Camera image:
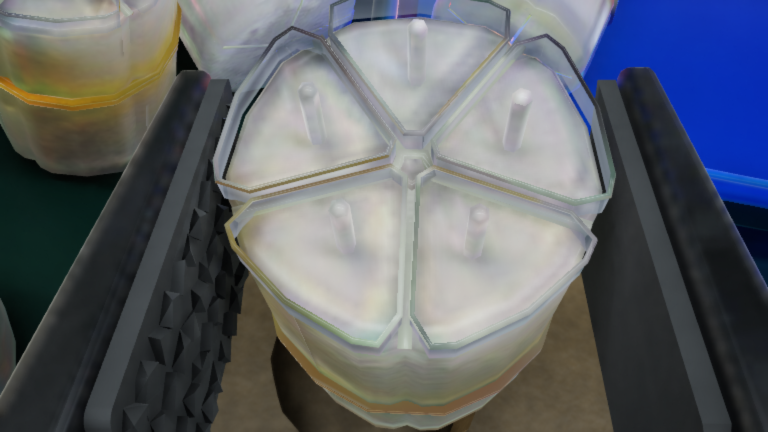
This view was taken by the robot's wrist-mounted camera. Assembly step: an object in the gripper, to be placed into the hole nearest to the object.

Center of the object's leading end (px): (412, 312)
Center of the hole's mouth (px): (380, 361)
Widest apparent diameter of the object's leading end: 234 px
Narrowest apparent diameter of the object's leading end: 225 px
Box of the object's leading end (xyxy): [295, 205, 529, 430]
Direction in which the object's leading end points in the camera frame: [0.03, 0.37, 0.93]
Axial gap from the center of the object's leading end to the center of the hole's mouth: 21.7 mm
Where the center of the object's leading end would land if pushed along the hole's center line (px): (383, 343)
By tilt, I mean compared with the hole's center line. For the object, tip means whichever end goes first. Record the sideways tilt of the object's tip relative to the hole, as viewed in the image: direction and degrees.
Right, 14°
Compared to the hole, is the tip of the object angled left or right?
Right.
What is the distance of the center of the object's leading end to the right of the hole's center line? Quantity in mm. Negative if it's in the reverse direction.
0.5
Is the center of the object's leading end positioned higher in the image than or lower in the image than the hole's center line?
Higher
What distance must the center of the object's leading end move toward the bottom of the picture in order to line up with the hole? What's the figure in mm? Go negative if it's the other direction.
3.4
